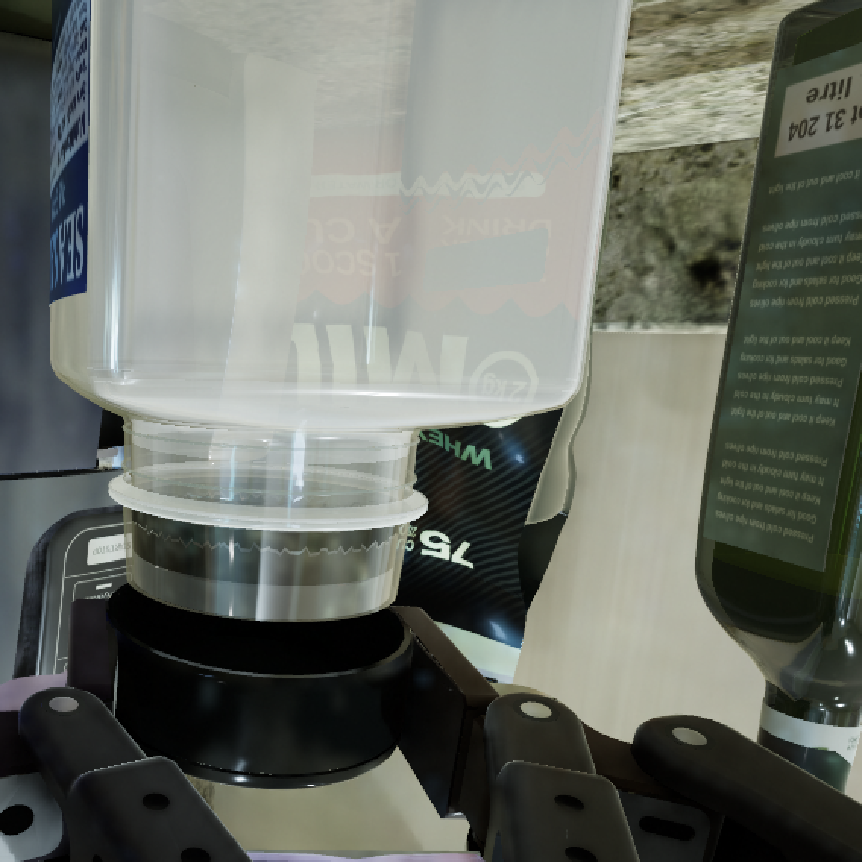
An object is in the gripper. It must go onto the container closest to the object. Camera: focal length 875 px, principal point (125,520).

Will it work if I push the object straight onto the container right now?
No. Tilt the object's back end 3° to the near side, pivoting on its leading end. Shift the object 4 mm to the far side. Then slide it straight on.
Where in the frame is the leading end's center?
(255,612)
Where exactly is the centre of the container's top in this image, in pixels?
(258,580)
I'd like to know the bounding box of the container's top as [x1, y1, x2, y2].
[126, 548, 397, 622]
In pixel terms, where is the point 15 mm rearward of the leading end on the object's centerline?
(249,689)
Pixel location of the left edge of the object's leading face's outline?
(106,598)
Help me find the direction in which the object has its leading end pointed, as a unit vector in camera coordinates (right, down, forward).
[0.04, -0.96, -0.26]
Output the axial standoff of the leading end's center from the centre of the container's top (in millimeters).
5 mm
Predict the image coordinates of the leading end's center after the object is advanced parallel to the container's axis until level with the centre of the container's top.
(257,585)
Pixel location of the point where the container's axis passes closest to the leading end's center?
(257,606)
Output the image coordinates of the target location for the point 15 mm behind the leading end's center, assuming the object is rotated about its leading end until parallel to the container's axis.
(250,691)
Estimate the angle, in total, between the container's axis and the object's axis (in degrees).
4°
